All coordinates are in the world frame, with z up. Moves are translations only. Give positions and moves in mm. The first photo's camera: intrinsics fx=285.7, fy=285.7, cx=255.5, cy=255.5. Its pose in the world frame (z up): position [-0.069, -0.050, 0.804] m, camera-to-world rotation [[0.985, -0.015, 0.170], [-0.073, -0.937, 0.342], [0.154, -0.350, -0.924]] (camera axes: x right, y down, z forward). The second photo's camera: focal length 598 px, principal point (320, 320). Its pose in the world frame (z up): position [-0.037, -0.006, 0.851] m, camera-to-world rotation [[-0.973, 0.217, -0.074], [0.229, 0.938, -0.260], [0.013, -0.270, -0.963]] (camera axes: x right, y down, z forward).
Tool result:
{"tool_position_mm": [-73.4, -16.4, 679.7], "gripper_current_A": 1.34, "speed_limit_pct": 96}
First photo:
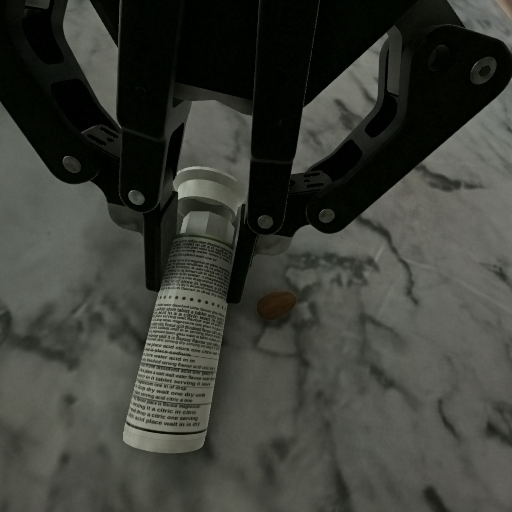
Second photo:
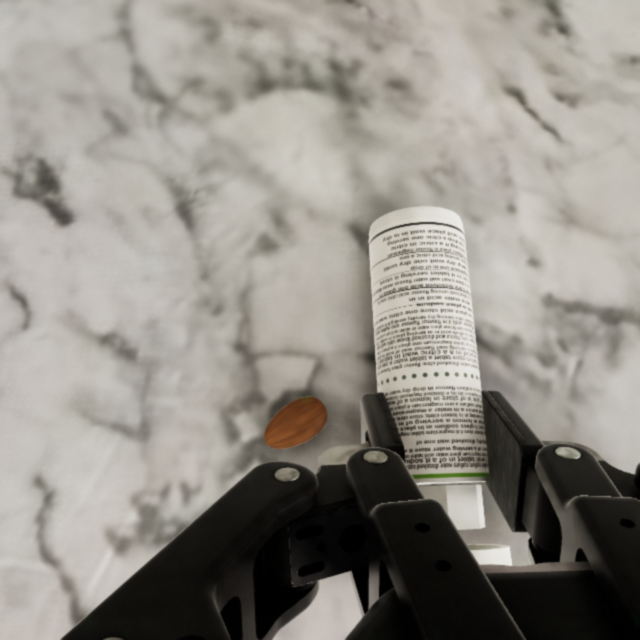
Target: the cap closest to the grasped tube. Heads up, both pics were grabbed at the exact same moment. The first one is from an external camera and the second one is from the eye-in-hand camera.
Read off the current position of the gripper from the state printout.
[-73.4, -16.4, 679.7]
